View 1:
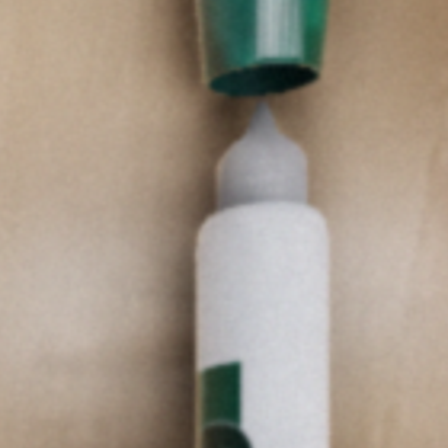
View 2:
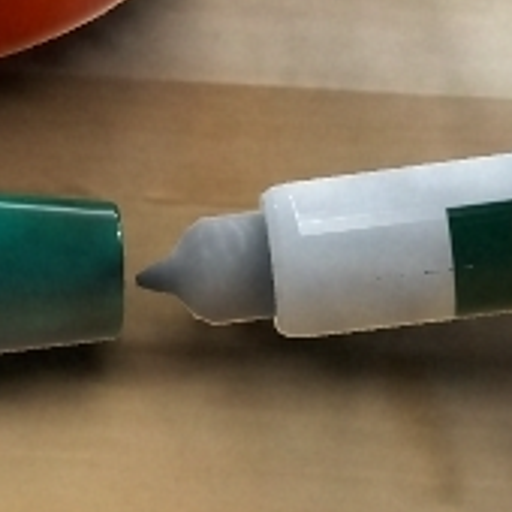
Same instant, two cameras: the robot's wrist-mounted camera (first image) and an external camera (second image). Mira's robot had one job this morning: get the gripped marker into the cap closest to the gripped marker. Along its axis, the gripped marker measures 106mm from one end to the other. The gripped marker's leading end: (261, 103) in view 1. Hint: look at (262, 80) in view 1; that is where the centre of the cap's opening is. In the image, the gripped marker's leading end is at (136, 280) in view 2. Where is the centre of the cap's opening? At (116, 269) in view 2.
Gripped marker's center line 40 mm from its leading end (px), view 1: (261, 413)
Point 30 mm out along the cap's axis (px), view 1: (261, 323)
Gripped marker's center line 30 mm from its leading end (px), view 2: (402, 246)
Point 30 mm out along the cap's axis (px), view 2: (383, 262)
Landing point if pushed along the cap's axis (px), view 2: (116, 281)
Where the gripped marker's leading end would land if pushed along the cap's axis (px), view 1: (262, 84)
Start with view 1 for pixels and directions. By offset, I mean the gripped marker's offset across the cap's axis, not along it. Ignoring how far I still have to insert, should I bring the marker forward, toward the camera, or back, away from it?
I should bring it forward.
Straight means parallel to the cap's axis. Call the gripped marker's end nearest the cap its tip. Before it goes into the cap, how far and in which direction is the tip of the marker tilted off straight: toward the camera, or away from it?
8.0° away from the camera
